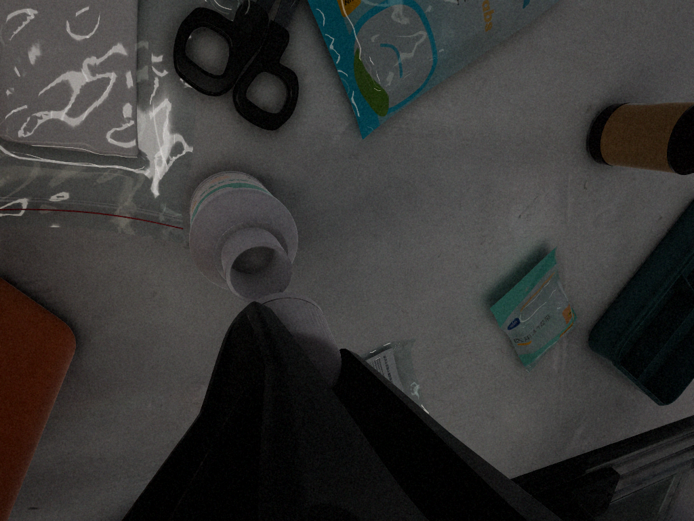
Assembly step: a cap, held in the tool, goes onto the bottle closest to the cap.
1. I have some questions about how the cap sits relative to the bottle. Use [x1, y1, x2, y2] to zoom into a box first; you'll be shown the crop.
[160, 170, 400, 410]
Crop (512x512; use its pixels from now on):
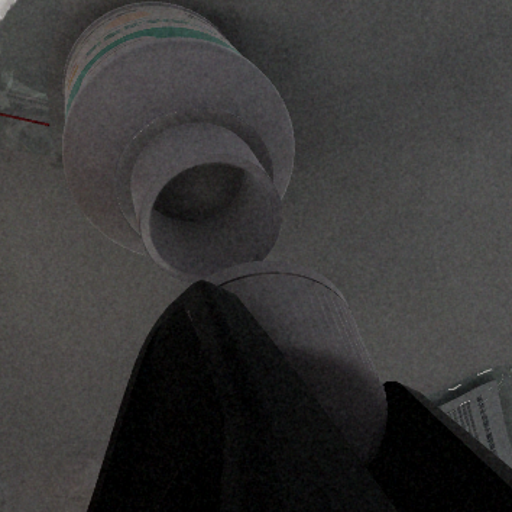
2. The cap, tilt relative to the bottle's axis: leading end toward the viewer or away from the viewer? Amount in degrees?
Toward, 5 deg
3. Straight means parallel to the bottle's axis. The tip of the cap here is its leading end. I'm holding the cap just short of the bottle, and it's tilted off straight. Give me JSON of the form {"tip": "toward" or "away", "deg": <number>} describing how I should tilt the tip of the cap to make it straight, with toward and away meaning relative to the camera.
{"tip": "away", "deg": 5}
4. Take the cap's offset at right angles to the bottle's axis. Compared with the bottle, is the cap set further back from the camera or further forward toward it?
Further back
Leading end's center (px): (258, 345)
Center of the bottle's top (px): (213, 220)
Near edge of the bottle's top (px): (186, 157)
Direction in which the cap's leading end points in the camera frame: [-0.31, -0.43, 0.85]
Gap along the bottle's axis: 22.1 mm
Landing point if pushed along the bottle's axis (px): (230, 279)
